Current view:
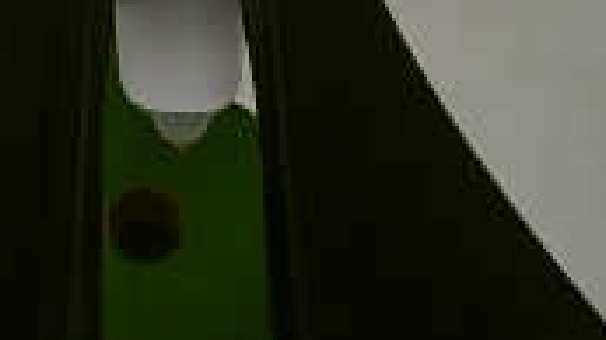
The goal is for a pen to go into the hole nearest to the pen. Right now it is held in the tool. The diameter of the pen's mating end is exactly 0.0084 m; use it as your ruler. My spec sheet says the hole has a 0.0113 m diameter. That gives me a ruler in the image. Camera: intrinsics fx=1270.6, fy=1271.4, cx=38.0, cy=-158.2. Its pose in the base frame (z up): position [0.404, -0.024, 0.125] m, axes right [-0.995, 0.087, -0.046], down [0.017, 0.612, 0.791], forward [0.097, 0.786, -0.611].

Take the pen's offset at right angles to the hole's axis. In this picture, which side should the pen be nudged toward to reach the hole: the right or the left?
It should be nudged toward the left.
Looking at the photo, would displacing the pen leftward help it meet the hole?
Yes
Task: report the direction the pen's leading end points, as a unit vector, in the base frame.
[0.00, 0.99, 0.10]
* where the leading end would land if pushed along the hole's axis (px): (181, 185)
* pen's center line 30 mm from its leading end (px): (180, 31)
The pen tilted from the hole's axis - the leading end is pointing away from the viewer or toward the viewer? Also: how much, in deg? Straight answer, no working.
toward, 6°
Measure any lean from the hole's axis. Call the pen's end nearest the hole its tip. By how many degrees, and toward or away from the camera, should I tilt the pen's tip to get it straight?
6 degrees, away from the camera.
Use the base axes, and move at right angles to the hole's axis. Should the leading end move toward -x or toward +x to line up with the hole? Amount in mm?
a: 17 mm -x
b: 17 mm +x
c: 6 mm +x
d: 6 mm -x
c
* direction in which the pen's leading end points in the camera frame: [0.08, 0.69, 0.72]
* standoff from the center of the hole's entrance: 13 mm
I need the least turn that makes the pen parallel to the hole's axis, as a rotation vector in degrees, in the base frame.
[-6, 0, 0]
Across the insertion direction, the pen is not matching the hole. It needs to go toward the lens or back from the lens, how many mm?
Toward the lens, 6 mm.
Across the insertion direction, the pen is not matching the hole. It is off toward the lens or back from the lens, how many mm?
Back from the lens, 6 mm.
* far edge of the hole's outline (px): (144, 188)
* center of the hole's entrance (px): (144, 224)
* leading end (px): (181, 150)
